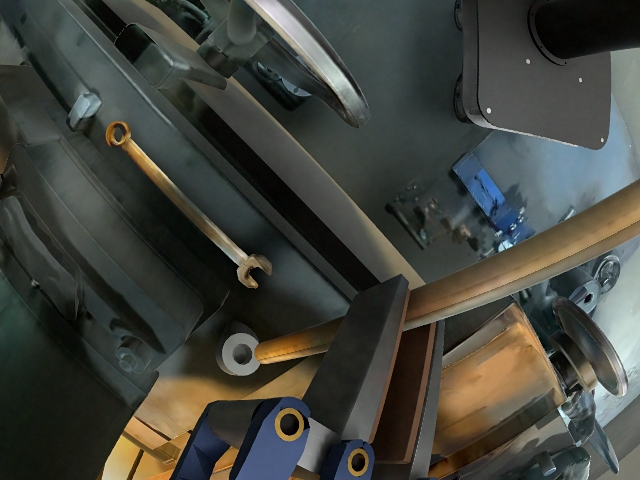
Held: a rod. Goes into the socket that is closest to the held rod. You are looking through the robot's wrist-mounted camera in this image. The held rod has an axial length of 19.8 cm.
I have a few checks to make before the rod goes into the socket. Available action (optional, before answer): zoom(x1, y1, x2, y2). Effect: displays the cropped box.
zoom(210, 300, 310, 400)
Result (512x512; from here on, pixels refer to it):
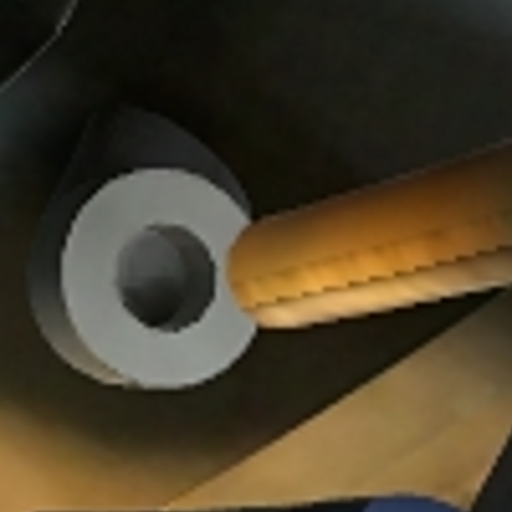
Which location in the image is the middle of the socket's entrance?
[166, 277]
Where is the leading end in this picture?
[276, 273]
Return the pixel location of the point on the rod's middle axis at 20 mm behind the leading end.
[368, 250]
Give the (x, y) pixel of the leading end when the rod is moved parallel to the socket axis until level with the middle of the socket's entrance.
[166, 281]
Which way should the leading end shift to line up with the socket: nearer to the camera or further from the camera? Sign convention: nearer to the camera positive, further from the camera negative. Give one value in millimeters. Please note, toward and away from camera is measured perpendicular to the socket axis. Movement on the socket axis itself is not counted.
-0.1
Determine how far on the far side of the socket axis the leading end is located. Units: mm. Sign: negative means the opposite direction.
-0.1
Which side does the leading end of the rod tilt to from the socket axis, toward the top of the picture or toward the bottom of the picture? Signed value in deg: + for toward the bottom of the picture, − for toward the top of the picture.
4.5
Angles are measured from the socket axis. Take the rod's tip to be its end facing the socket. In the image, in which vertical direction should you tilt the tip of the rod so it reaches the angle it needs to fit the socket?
Up
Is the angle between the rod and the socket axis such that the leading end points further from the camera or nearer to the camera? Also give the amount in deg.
3.6° nearer
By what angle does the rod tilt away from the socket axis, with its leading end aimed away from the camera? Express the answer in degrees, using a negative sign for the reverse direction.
-3.6
